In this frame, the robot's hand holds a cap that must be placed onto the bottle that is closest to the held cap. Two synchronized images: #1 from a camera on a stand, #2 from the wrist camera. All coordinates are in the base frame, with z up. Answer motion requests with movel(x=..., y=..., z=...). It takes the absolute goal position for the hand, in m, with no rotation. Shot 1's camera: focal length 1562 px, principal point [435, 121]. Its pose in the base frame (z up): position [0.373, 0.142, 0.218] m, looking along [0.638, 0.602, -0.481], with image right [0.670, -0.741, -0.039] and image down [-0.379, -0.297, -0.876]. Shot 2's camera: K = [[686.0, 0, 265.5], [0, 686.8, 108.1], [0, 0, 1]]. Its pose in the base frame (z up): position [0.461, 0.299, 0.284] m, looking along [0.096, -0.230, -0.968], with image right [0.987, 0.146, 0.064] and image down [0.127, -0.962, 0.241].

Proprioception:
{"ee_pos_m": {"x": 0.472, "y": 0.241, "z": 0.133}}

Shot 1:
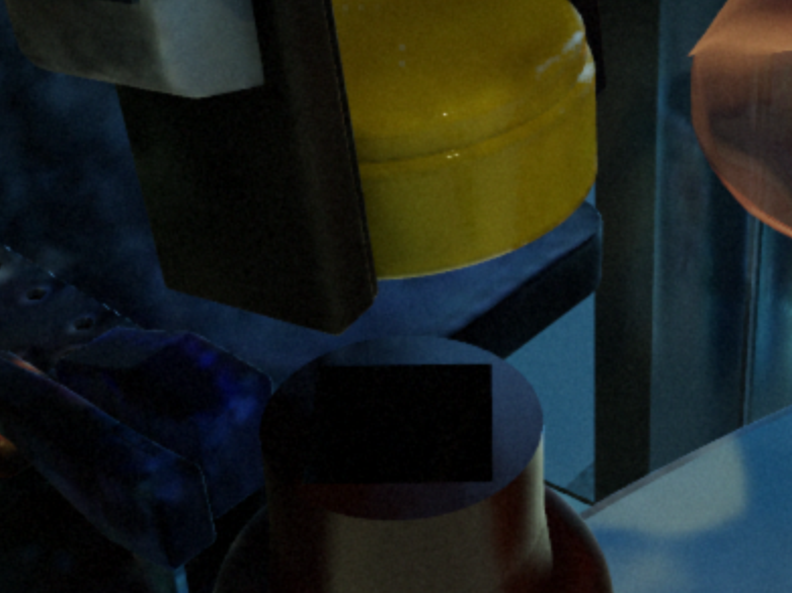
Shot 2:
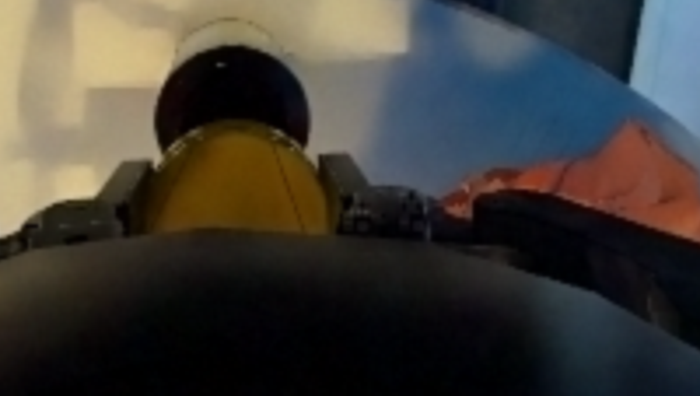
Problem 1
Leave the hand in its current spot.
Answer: movel(x=0.472, y=0.241, z=0.133)
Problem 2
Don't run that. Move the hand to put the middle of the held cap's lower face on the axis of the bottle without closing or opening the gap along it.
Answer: movel(x=0.472, y=0.244, z=0.133)
